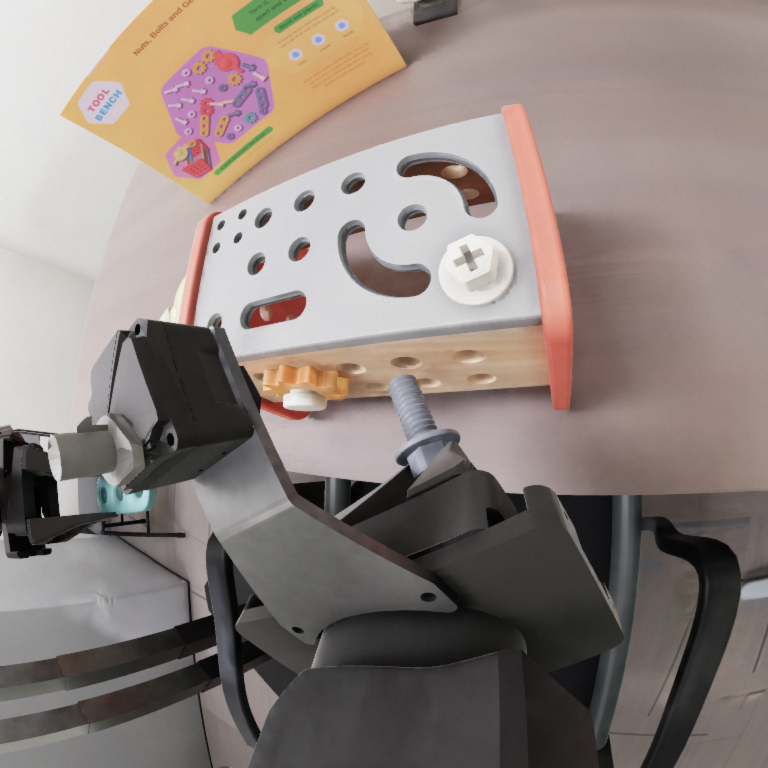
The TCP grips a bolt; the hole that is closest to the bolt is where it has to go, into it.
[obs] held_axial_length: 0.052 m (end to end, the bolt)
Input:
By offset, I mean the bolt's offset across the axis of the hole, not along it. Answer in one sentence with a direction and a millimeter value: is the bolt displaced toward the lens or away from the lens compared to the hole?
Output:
It is displaced 3.8 mm toward the lens.
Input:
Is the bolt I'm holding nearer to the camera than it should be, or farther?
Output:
It's nearer than it should be.
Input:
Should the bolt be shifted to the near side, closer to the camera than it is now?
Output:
No
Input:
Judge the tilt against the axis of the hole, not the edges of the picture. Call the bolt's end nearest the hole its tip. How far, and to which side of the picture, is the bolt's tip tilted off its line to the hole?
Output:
22° to the left
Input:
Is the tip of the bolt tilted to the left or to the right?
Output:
The tip is tilted to the left.
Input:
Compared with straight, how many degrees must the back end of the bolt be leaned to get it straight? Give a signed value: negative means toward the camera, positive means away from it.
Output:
+15°
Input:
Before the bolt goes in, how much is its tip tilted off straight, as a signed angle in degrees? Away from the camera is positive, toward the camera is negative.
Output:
+15°
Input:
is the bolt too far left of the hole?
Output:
yes
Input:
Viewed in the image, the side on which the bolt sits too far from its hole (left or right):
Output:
Left
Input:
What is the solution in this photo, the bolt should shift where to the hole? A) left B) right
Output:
B
